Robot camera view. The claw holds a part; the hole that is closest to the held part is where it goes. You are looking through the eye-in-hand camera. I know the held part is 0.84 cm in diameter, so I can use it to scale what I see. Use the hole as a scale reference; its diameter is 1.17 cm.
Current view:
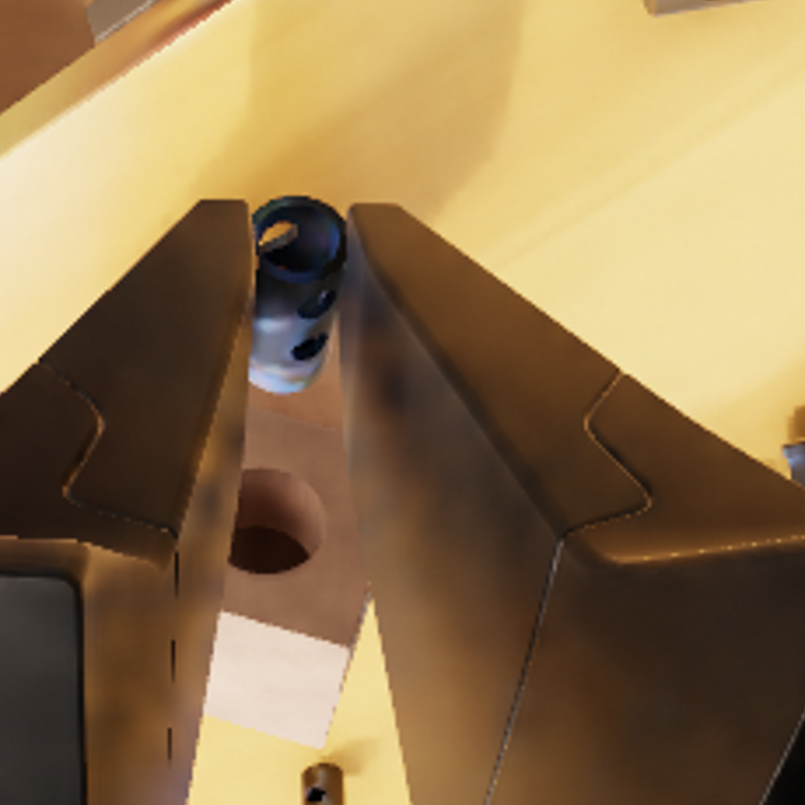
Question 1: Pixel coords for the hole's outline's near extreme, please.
[256, 574]

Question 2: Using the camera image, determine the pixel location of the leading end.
[281, 354]

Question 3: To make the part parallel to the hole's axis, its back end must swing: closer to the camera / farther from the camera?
Farther

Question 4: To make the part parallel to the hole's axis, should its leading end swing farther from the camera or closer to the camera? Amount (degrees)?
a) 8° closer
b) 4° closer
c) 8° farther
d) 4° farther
a

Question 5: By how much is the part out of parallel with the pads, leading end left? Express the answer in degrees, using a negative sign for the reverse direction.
0

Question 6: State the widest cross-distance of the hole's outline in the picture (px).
126 px

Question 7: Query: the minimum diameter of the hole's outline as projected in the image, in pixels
105 px

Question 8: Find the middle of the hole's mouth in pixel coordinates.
[263, 519]

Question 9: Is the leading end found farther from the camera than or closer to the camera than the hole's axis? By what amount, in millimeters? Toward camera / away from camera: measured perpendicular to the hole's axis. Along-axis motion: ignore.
Farther, 9 mm

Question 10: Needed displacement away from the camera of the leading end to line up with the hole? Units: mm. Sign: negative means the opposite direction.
-9

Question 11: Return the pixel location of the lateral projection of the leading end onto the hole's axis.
[273, 434]

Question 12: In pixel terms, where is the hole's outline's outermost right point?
[326, 526]

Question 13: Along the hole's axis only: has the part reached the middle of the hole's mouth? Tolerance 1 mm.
No

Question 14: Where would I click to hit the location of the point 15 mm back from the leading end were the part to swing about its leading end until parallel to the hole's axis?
[294, 238]

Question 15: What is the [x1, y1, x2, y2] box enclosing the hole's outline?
[200, 467, 326, 574]

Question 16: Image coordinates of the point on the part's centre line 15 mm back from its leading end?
[295, 259]

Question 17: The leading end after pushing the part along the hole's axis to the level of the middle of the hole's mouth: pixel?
[271, 443]
